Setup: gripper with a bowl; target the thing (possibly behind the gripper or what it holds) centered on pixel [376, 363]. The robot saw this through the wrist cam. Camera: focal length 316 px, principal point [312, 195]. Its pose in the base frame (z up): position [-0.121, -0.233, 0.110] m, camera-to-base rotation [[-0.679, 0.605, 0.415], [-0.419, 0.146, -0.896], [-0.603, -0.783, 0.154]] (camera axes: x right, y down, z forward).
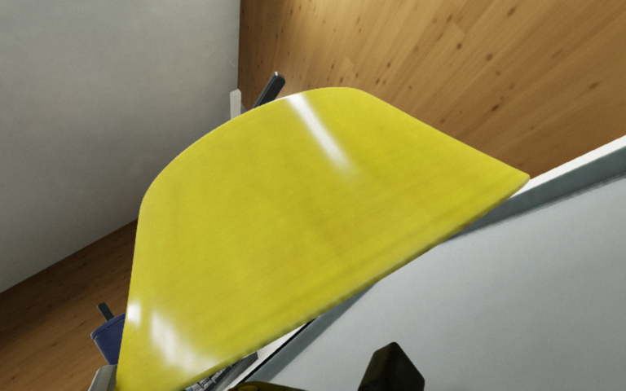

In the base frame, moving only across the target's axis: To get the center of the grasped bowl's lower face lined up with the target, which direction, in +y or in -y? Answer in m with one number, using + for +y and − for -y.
0.000
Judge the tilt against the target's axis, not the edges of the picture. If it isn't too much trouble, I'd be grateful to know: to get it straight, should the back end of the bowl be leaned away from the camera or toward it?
Toward
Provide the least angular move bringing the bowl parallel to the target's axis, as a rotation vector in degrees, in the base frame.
[-7, 5, 0]
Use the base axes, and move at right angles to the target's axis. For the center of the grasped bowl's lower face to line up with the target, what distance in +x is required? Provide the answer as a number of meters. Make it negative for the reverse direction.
0.006
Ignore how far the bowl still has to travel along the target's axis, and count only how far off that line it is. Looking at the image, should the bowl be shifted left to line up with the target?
Yes
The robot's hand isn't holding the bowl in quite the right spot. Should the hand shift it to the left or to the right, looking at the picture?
It should shift it to the left.
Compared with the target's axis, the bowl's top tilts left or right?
right
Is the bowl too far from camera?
No
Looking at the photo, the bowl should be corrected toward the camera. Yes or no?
No
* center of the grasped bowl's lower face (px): [330, 284]
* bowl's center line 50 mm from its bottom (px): [280, 192]
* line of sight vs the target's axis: 71 degrees
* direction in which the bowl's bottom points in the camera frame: [0.48, 0.85, -0.22]
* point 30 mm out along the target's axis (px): [335, 307]
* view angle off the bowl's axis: 87 degrees
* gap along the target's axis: 0.040 m
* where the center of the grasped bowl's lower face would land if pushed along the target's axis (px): [385, 359]
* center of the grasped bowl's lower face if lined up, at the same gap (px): [322, 290]
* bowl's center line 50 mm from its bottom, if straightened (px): [267, 199]
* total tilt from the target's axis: 9 degrees
